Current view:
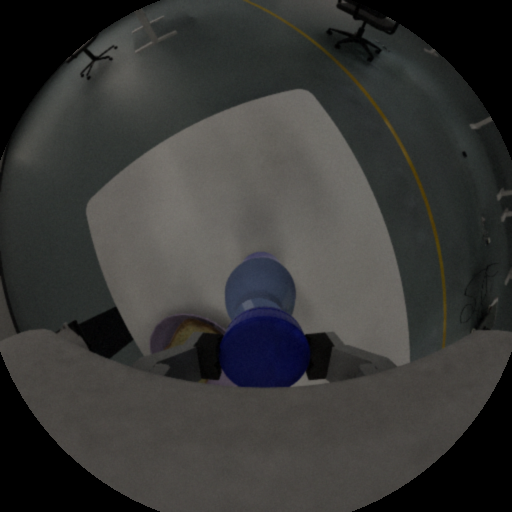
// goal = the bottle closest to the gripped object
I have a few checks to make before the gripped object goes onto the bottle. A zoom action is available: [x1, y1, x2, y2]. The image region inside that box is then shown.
[190, 260, 320, 390]
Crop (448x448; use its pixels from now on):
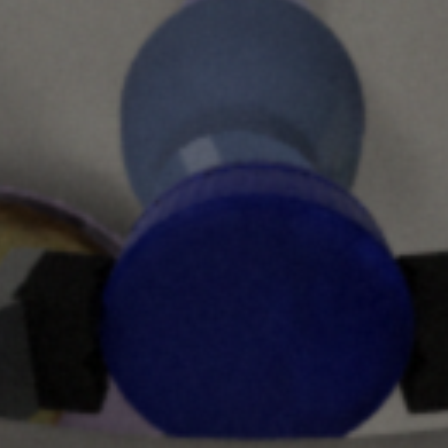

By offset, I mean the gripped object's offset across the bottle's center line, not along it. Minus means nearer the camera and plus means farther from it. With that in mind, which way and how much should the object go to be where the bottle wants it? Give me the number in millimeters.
+1.9 mm

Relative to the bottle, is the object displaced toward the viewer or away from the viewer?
Toward the viewer

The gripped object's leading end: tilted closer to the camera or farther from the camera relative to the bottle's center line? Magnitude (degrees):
Farther, 8°

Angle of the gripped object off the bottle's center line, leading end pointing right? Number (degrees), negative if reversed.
1

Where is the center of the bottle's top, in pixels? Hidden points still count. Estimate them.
(240, 213)

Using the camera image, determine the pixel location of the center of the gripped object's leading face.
(255, 288)

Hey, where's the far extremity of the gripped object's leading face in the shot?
(255, 399)

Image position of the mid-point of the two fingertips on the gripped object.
(255, 296)

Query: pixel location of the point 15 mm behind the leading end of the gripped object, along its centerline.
(255, 333)

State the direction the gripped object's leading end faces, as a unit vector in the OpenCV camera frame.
[0.04, 0.06, 1.00]

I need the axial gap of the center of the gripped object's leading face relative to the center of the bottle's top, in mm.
32.0 mm

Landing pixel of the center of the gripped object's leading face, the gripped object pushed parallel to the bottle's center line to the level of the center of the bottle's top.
(252, 204)
